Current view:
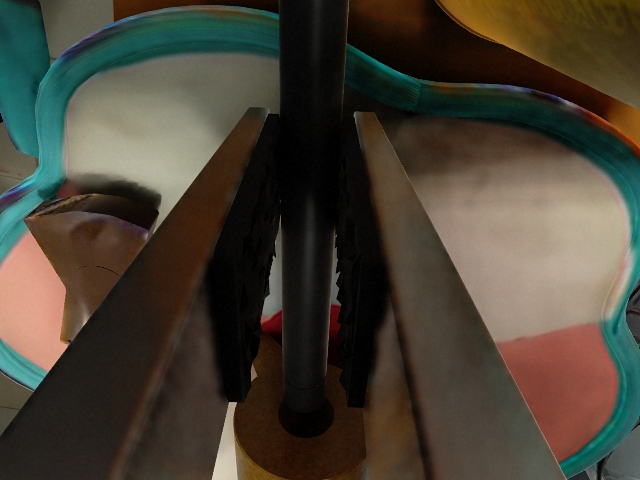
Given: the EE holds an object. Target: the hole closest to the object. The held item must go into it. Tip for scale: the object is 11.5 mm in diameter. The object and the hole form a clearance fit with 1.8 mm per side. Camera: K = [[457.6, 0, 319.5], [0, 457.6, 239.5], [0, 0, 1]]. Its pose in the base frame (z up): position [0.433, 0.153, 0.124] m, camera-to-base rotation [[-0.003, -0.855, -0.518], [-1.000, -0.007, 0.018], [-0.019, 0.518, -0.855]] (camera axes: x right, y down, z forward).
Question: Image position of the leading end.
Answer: (303, 396)

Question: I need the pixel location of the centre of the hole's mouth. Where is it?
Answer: (306, 412)

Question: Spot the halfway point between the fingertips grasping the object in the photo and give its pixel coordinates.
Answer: (310, 167)

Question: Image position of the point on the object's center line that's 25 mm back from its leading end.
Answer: (305, 329)

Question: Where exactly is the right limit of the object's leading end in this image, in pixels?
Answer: (324, 396)

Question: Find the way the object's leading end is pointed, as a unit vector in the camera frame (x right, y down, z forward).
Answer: [-0.04, 0.84, 0.54]

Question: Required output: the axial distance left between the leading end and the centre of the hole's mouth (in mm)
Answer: 1.1

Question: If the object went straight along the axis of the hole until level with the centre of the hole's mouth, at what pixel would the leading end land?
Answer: (303, 398)

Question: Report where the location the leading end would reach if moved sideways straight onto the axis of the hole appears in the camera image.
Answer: (306, 410)

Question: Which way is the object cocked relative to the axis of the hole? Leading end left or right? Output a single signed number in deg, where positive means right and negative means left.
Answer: +1

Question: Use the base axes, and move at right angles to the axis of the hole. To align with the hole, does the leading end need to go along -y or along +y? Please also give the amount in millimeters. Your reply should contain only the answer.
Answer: 0.9 mm -y

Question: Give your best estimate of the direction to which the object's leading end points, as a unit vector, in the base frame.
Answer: [-1.00, 0.04, -0.02]

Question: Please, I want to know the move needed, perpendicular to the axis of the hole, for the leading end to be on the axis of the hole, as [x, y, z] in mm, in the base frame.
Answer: [0.0, -0.9, 4.6]

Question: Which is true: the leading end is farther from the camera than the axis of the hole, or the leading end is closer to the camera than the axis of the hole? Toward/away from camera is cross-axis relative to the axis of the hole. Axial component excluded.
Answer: Farther

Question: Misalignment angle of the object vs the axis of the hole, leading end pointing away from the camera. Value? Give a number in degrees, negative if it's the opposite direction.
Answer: +1

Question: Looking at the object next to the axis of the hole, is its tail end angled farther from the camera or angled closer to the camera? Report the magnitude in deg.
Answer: 1° closer
